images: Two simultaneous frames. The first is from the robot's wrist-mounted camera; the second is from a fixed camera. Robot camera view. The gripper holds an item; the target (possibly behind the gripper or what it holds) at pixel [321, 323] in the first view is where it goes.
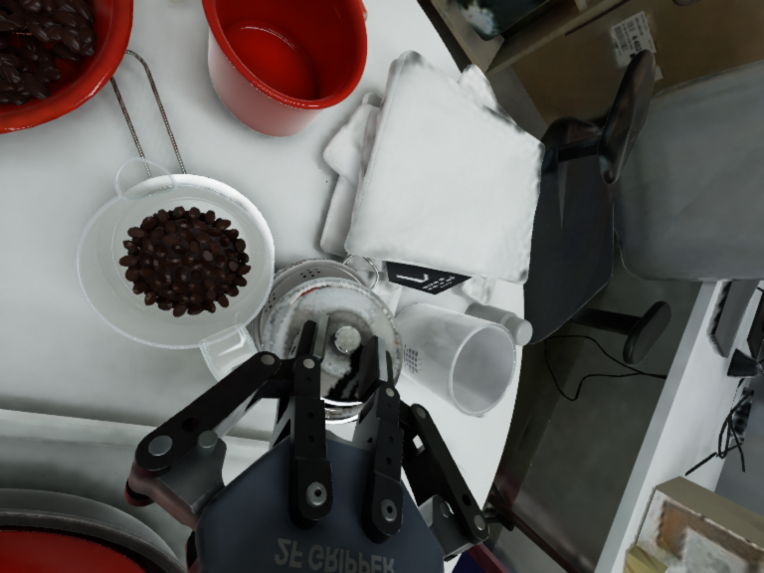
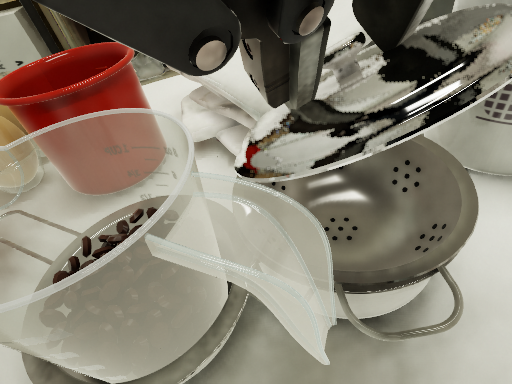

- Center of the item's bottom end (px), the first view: (339, 344)
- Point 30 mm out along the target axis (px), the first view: (335, 333)
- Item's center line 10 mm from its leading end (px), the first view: (344, 341)
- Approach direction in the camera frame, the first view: [-0.50, -0.13, 0.86]
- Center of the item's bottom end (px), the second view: (358, 97)
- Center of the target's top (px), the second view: (343, 180)
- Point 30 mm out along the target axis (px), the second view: (346, 120)
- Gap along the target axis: 40.7 mm
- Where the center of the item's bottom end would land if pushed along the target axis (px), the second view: (351, 185)
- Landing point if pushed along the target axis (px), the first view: (319, 329)

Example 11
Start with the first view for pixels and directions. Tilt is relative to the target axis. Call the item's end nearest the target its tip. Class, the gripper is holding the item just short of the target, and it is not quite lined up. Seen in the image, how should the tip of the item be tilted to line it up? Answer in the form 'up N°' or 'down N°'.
up 27.9°

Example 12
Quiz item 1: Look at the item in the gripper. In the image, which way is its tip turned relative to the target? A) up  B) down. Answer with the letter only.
B

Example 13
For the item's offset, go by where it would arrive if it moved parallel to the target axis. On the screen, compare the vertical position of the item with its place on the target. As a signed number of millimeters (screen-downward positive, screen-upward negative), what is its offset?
+4.5 mm

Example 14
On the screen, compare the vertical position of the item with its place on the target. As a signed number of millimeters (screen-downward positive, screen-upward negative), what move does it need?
-4.5 mm

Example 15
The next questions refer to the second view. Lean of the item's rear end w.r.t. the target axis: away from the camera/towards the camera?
Away

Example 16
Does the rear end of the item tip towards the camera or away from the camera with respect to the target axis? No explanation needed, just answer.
Away
